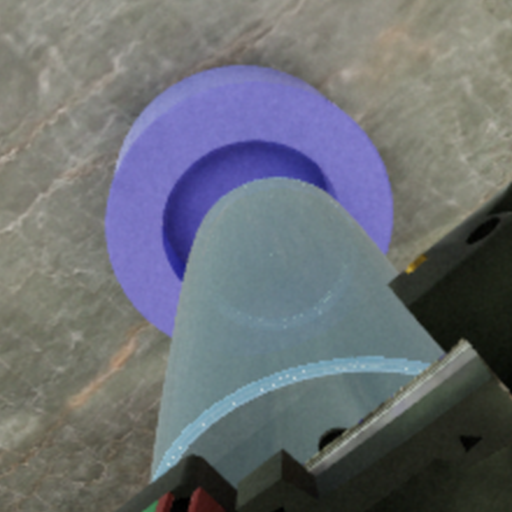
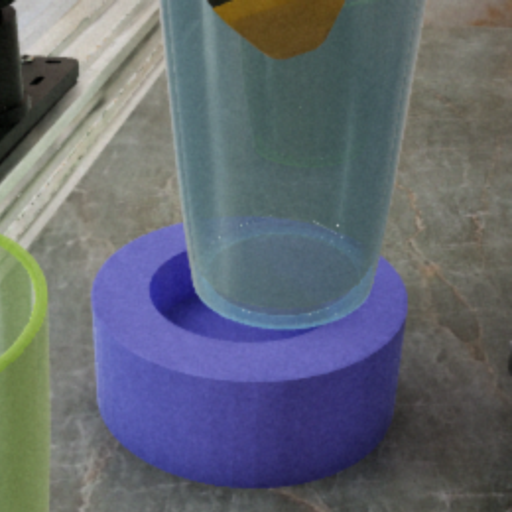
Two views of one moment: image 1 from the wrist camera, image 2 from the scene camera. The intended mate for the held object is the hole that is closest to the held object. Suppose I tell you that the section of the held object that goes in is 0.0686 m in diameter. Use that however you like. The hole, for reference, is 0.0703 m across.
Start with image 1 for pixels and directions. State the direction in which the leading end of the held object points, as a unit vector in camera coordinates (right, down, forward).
[-0.24, -0.37, 0.90]
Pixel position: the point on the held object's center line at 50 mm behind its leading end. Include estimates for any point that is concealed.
(290, 318)
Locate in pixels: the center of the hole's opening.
(252, 229)
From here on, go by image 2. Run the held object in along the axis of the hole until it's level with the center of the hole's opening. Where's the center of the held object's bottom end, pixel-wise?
(280, 287)
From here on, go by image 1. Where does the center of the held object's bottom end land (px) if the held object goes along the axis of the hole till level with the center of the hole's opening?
(274, 251)
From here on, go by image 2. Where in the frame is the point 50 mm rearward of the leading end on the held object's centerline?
(284, 157)
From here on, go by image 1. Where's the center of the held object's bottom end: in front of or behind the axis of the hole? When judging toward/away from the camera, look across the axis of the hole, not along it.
Behind
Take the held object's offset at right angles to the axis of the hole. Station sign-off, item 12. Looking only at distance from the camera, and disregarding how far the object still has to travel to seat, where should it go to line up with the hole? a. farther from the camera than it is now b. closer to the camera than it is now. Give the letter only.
b
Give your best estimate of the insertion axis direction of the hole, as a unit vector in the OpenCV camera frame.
[-0.29, -0.36, 0.89]
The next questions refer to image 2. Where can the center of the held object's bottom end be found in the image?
(281, 278)
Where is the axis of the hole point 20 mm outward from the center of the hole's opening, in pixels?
(246, 240)
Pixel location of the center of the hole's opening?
(245, 287)
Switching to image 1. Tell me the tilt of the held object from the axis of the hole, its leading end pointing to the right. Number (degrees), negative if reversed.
3.5
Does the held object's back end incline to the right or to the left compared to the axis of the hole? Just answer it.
Left
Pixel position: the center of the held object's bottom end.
(275, 255)
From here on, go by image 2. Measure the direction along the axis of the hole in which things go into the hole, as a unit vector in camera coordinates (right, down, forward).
[0.09, 0.83, 0.54]
